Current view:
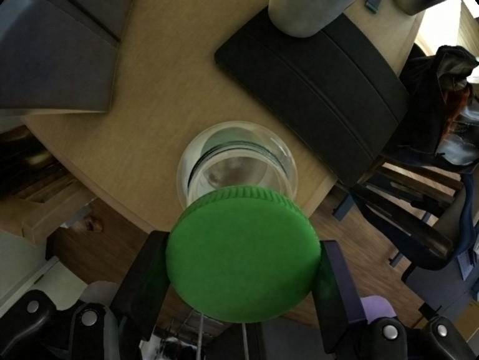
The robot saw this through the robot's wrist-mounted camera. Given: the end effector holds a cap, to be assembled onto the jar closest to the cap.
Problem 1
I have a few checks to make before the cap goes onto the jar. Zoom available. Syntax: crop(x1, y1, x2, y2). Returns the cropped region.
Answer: crop(50, 70, 340, 360)
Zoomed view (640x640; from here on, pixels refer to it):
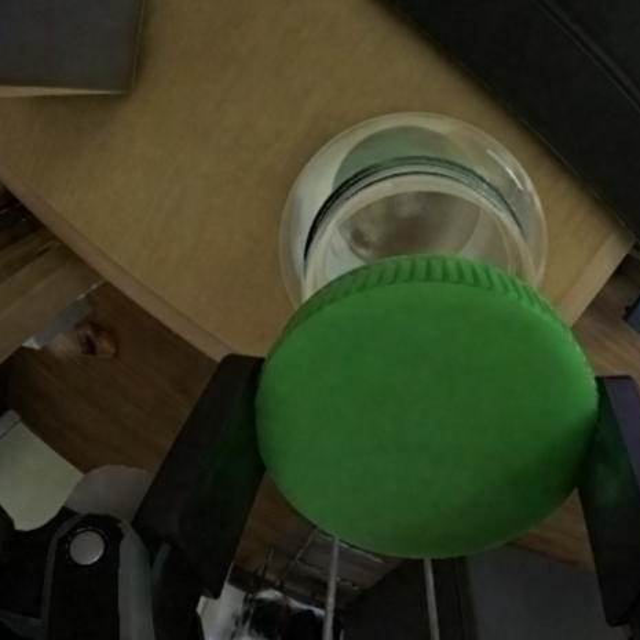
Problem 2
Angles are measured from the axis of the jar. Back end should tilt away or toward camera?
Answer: away
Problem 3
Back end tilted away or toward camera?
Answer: toward
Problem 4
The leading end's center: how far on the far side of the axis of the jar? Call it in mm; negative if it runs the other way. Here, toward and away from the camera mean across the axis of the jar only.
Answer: 15.8
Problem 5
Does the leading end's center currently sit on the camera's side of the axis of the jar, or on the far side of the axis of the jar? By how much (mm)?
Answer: 15.8 mm to the far side
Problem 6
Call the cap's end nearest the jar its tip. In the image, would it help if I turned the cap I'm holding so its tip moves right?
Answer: No
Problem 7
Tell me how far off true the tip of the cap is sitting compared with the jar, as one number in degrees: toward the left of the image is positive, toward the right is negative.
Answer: -4°
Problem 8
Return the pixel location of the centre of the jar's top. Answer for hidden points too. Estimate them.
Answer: [421, 303]
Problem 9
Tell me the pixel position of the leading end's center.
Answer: [426, 412]
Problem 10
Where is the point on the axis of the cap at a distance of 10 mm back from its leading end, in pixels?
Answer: [425, 444]
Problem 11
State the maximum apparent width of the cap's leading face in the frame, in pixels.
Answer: 315
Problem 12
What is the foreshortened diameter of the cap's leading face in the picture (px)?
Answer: 267
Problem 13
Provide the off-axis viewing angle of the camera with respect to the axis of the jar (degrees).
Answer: 21
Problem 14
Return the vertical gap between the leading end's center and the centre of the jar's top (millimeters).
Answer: 14.6
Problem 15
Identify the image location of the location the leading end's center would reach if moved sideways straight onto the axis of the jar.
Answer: [426, 334]
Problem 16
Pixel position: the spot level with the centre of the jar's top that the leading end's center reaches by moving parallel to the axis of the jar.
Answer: [422, 373]
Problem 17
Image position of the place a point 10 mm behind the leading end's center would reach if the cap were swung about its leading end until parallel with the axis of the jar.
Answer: [430, 446]
